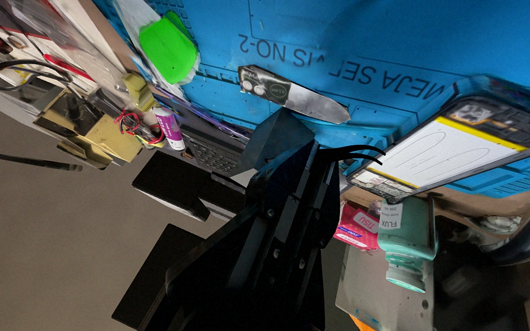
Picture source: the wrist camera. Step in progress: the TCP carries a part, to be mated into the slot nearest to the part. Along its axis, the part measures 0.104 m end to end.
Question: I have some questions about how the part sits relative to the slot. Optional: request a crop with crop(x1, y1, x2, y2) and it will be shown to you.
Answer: crop(210, 100, 310, 200)
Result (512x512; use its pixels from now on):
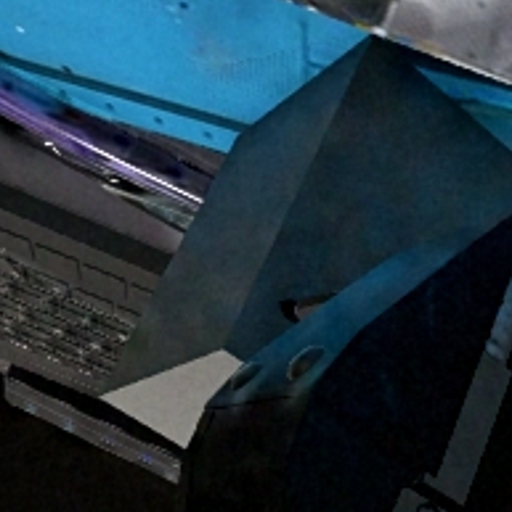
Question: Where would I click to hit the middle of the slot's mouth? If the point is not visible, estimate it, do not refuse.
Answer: [305, 319]
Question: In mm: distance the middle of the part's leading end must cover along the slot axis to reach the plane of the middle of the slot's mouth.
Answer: 2.8 mm
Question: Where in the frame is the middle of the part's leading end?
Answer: [305, 317]
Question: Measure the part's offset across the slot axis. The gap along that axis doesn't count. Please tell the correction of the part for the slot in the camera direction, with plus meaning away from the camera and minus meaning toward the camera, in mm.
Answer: +1.7 mm
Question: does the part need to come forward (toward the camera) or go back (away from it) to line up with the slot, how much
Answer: back, 1.7 mm
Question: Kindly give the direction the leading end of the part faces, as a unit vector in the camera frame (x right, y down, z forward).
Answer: [-0.44, 0.03, 0.90]
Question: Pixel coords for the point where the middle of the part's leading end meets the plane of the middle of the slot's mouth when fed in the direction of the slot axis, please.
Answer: [297, 320]
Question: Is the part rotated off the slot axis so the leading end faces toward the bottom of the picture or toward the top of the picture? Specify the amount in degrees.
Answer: 7° up
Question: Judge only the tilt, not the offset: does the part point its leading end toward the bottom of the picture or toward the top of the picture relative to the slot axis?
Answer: Up
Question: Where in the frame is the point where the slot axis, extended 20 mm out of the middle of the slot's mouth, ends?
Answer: [366, 296]
